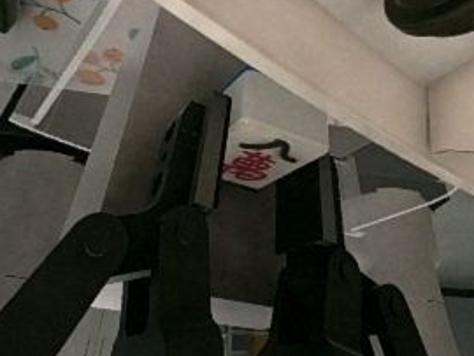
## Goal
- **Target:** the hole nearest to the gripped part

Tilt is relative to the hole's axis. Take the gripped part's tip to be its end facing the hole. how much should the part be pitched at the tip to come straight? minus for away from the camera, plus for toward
+7.1°

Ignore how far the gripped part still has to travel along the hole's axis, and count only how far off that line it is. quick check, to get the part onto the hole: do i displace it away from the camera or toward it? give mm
away from the camera, 1.5 mm

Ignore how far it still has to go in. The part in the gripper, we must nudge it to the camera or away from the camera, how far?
Away from the camera, 1.5 mm.
